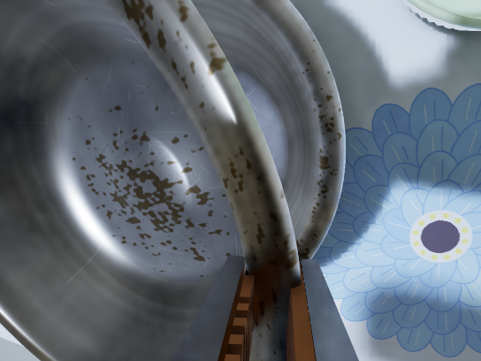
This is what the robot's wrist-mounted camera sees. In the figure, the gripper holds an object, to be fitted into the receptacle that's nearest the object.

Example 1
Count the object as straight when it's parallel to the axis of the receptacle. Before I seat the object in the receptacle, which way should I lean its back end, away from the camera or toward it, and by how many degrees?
Toward the camera, by 8 degrees.
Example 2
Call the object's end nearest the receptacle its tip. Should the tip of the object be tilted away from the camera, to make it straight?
Yes
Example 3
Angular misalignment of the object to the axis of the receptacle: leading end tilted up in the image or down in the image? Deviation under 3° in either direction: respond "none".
Up
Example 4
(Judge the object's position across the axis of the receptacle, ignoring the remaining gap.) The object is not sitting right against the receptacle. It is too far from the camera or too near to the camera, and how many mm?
Too near to the camera, by 2.6 mm.
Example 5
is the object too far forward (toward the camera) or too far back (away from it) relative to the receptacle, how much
too far forward, 2.6 mm
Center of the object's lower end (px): (149, 184)
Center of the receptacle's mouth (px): (165, 157)
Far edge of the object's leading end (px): (85, 192)
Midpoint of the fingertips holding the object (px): (271, 286)
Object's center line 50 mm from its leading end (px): (35, 232)
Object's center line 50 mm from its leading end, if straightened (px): (39, 211)
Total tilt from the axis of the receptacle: 11°
